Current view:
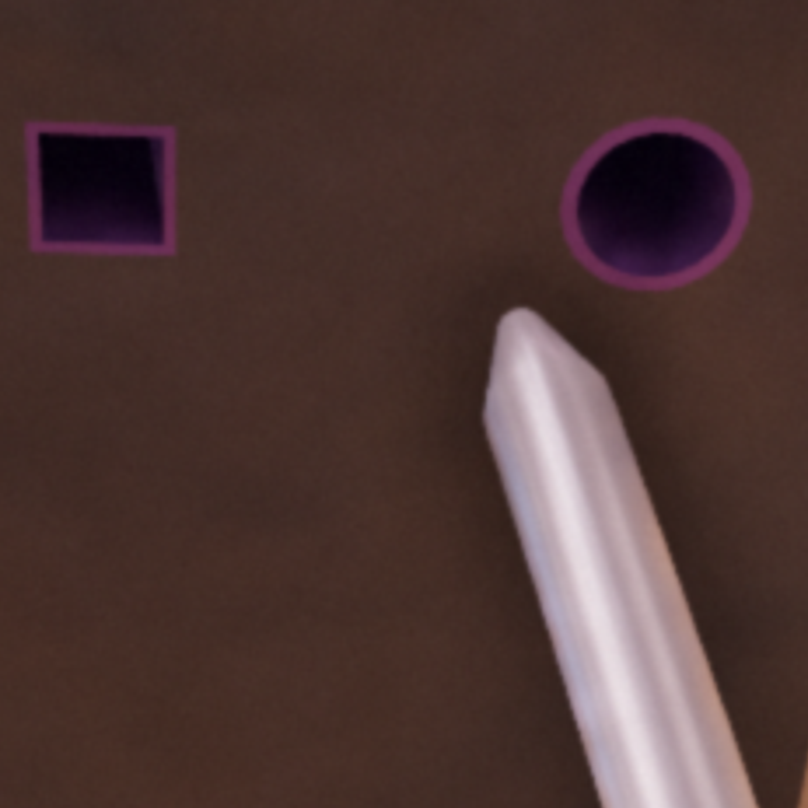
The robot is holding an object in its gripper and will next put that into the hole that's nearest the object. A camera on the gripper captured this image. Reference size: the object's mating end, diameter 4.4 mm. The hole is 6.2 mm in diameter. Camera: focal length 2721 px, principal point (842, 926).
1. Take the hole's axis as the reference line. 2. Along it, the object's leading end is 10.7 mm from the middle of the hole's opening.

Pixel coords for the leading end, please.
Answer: (520, 326)
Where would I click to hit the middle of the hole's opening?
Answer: (656, 206)
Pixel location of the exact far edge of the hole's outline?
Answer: (677, 273)
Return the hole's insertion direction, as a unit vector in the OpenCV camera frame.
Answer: [-0.24, -0.68, 0.69]
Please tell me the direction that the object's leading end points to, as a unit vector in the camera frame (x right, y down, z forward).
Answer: [-0.28, -0.76, 0.58]
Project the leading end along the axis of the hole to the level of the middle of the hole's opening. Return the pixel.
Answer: (475, 173)
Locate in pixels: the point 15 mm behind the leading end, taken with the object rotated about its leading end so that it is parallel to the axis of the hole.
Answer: (595, 584)
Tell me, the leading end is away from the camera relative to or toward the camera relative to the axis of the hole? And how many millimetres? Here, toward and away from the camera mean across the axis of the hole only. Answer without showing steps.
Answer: 3.7 mm toward
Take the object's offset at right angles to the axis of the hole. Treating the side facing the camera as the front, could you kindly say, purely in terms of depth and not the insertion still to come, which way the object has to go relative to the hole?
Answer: Toward the back
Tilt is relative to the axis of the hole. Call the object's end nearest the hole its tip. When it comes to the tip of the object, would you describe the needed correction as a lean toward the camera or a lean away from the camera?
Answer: Away
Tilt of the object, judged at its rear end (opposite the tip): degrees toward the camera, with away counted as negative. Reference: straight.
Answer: -8°
